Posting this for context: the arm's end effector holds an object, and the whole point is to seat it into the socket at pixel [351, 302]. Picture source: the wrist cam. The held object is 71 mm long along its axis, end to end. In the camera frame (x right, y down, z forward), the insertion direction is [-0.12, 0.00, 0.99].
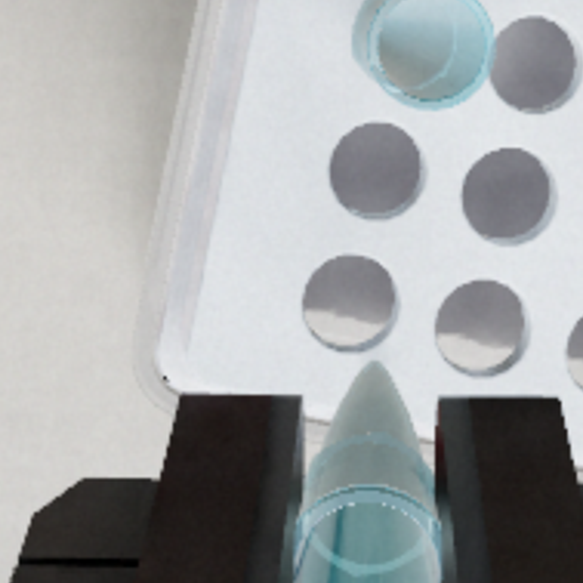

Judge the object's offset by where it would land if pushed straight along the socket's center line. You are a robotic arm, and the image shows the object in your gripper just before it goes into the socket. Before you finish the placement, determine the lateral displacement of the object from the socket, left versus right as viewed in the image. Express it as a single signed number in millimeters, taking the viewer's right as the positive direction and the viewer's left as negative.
+2 mm
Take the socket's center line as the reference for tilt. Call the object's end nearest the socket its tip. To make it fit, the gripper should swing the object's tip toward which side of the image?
Left
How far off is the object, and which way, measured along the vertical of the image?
5 mm toward the bottom
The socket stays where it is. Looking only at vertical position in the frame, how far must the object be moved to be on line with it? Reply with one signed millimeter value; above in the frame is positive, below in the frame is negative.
+5 mm
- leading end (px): (374, 369)
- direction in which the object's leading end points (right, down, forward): [-0.02, 0.00, 1.00]
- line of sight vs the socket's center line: 8.6 degrees
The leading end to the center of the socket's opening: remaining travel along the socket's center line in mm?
Can't tell exactly when looking along the axis: about 0 to 16 mm. A side view would help.
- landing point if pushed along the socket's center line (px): (374, 368)
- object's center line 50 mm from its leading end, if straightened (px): (452, 492)
